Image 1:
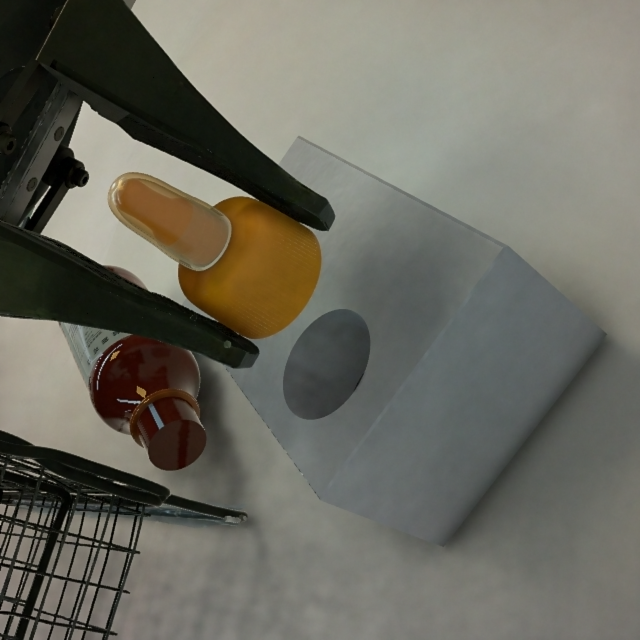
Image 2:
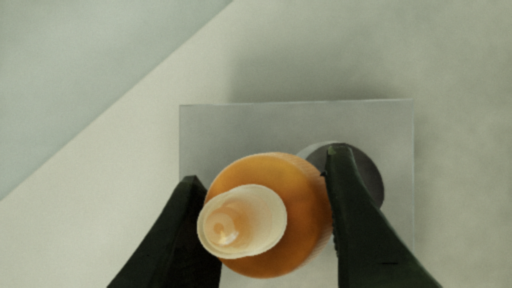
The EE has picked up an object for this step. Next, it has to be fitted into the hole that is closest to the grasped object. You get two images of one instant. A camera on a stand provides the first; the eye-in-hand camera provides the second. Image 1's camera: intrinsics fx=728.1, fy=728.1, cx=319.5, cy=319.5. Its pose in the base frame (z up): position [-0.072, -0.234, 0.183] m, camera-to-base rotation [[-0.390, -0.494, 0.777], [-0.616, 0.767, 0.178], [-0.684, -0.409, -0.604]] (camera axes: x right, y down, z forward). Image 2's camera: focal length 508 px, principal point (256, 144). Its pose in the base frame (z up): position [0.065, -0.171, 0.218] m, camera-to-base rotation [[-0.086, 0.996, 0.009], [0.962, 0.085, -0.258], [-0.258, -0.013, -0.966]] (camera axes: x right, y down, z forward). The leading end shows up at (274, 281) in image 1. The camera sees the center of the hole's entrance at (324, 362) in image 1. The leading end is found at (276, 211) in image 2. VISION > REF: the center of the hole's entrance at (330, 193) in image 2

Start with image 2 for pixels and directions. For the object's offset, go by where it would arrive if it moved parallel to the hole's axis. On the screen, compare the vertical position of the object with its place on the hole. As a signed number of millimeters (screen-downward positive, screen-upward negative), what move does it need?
-3 mm

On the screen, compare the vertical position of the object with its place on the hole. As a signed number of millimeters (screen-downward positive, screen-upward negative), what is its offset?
+3 mm

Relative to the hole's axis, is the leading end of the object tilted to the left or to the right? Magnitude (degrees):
right, 1°

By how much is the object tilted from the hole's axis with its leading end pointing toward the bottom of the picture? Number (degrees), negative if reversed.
5

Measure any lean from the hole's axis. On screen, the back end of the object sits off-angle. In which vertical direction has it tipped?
Up
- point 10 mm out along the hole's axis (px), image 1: (299, 349)
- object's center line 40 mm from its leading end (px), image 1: (152, 206)
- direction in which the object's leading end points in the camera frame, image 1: [0.64, 0.38, 0.67]
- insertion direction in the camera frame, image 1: [0.68, 0.41, 0.60]
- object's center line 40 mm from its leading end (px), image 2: (230, 217)
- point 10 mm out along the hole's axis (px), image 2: (326, 195)
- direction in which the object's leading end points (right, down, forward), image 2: [0.27, 0.10, 0.96]
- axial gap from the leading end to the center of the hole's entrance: 27 mm
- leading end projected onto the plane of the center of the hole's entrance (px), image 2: (294, 202)
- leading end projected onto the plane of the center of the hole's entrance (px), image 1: (343, 324)
